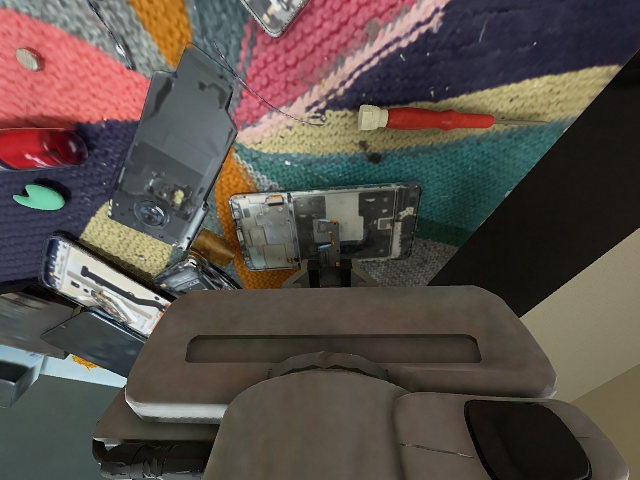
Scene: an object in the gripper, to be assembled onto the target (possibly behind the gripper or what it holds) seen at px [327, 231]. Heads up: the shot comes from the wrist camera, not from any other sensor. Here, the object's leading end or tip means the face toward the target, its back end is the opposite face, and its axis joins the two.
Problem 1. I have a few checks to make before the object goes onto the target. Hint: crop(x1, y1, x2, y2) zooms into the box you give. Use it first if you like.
crop(150, 100, 470, 420)
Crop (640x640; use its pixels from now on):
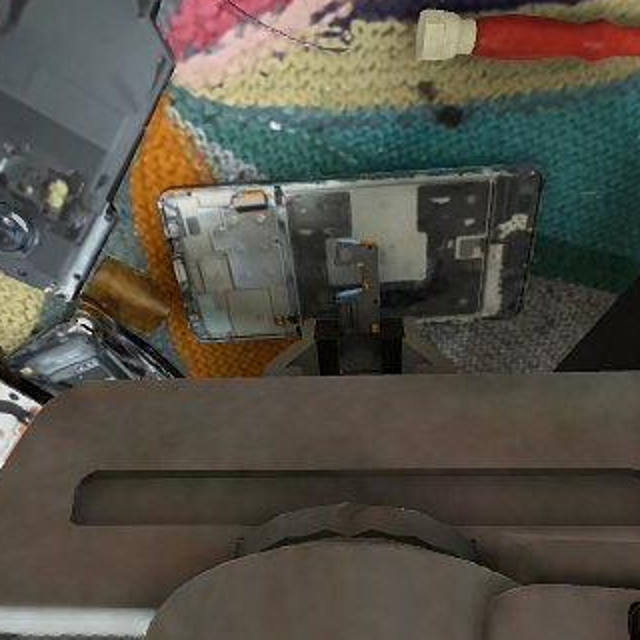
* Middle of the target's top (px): (354,262)
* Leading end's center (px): (359,311)
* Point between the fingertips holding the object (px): (359,329)
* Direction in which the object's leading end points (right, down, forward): [0.03, -0.52, 0.86]
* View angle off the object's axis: 34.7°
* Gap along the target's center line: 18 mm
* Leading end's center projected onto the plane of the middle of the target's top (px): (356,287)
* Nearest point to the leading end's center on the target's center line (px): (357,285)
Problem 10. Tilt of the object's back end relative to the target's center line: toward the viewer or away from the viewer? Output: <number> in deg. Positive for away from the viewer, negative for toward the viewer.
-0.8
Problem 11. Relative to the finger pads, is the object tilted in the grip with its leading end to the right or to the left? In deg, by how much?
Unclear from this view: somewhere between 40.0° left and 24.0° right. I'd look again from closer, or from another side.
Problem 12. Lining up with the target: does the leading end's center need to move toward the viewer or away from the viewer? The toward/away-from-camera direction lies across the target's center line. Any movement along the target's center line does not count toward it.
Toward
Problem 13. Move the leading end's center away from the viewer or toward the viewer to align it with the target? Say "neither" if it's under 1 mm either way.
Toward
